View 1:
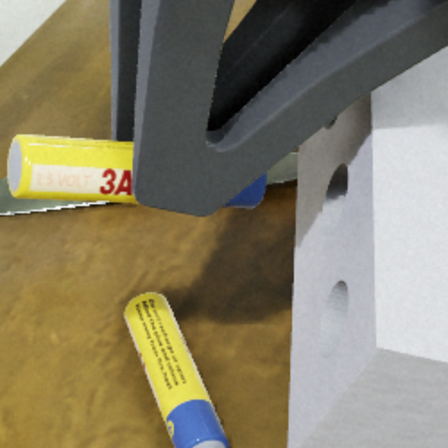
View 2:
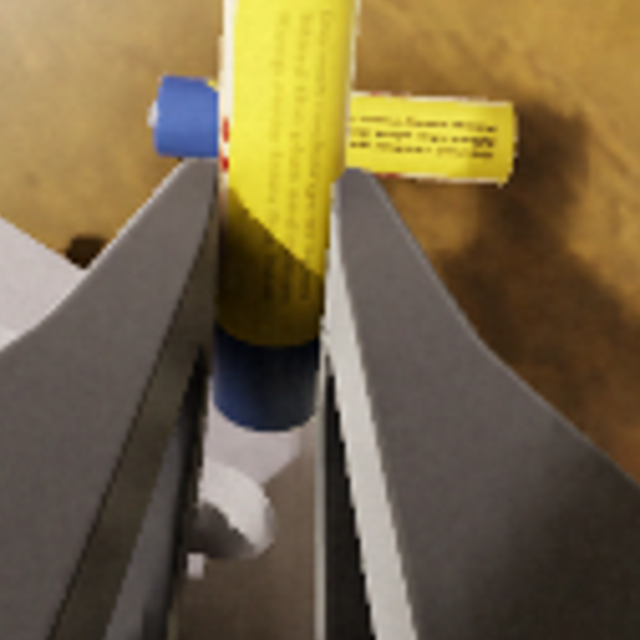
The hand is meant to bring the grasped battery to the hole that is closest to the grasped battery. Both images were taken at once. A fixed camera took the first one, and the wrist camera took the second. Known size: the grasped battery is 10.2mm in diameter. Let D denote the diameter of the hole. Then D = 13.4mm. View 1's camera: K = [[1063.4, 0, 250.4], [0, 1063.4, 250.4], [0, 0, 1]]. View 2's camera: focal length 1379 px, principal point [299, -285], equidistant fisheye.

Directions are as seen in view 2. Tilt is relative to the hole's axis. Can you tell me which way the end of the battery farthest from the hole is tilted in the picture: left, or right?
Left
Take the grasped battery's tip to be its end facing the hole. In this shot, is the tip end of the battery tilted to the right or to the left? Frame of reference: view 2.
It's tilted to the right.
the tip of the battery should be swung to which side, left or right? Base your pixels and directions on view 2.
left
